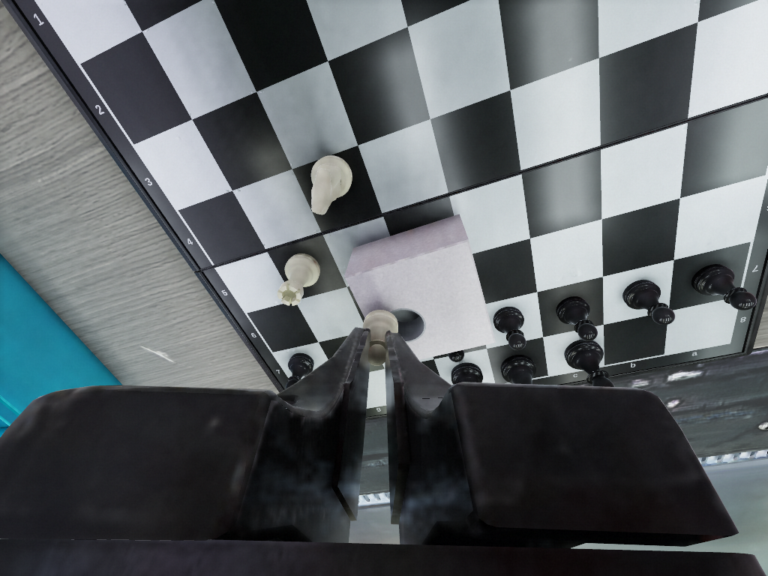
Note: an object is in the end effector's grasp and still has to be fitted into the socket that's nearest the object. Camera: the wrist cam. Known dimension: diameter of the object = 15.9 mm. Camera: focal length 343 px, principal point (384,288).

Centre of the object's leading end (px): (381,322)
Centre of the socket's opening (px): (404,325)
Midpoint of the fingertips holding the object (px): (378,327)
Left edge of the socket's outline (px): (384,324)
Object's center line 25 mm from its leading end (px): (375,362)
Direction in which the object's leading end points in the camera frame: [0.07, -0.55, 0.83]
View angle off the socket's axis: 38 degrees
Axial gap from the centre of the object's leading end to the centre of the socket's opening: 3 mm
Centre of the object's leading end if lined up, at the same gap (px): (404,329)
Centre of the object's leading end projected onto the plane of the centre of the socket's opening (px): (381,318)

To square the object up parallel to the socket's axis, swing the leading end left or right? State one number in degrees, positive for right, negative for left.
-1

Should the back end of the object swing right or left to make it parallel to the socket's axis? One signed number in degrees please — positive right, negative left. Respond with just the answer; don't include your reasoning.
+1

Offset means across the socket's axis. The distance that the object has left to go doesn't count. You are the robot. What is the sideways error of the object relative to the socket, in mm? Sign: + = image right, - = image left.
-11 mm

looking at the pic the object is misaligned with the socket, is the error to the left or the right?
to the left

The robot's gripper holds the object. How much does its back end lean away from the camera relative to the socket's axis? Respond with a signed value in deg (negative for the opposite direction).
+1

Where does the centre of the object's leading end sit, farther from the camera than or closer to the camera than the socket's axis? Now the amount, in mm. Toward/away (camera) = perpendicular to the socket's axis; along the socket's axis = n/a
Closer, 3 mm

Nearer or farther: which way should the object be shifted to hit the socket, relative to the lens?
Farther
